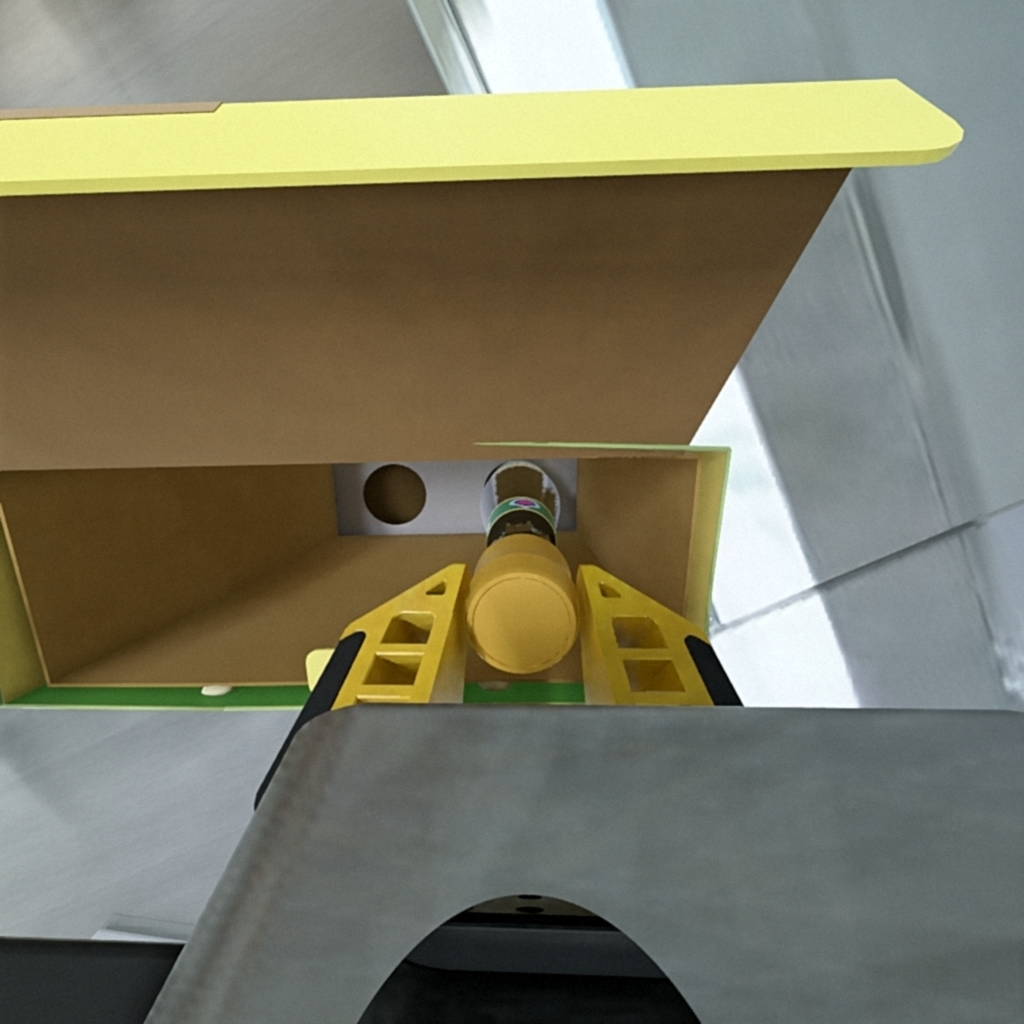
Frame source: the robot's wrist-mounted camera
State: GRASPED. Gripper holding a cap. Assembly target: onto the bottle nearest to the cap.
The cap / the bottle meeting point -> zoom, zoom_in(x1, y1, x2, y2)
zoom_in(410, 480, 590, 660)
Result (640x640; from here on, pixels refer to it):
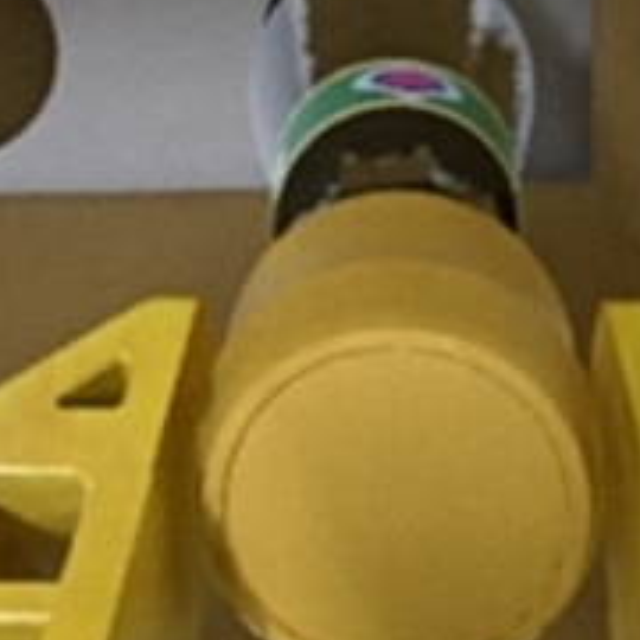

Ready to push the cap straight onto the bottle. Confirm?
Not yet. Shift the cap 1.7 mm away from the camera. Then push it straight on.
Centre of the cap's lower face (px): (399, 354)
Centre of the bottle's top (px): (399, 292)
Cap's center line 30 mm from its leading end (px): (396, 490)
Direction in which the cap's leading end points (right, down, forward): [0.03, -0.19, 0.98]
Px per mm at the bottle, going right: 8.5
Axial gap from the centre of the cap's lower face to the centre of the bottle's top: 25.7 mm
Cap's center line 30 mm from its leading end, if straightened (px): (403, 485)
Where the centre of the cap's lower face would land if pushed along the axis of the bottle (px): (396, 278)
